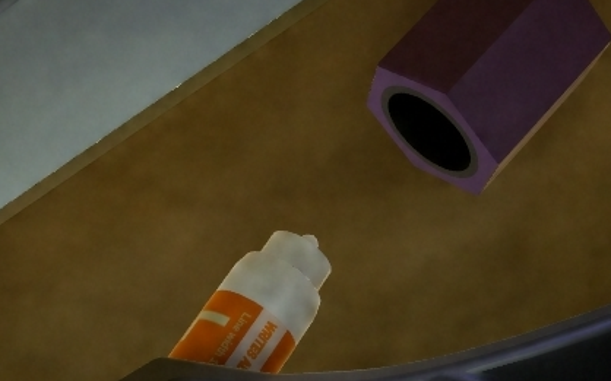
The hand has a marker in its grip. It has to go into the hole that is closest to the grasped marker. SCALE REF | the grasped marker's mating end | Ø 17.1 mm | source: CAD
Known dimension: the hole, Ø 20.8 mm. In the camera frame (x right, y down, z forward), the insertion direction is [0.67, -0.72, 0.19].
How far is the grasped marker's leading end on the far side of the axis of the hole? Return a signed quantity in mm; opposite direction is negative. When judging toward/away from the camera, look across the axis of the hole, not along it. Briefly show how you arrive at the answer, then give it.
Leading end at (313, 236), hole at (428, 132)
Gap along the axis ≈ 35.1 mm
Pushed straight in, it lands at (435, 105)
Its miss has a component of 24.9 px to the near side
Scale that way ≈ 2.28 px/mm
Offset = 24.9 / 2.28 = 10.9 mm
So: -10.9
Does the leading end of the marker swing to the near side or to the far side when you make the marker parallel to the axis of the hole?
Near side
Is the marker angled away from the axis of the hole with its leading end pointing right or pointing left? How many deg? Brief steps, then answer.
Leading end at (313, 236)
20 mm back along its center line: (253, 321)
If it were straight, that would be at (239, 315)
The difference has a component of 14.6 px right
At about 5.65 px/mm, that's 14.6 / 5.65 = 2.6 mm
Its tail end leans asin(2.6 / 20) = 7° that way, so its leading end points left
So: 7° left
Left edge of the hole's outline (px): (390, 97)
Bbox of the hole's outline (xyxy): [388, 93, 470, 171]
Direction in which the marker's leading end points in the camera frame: [0.54, -0.77, 0.33]
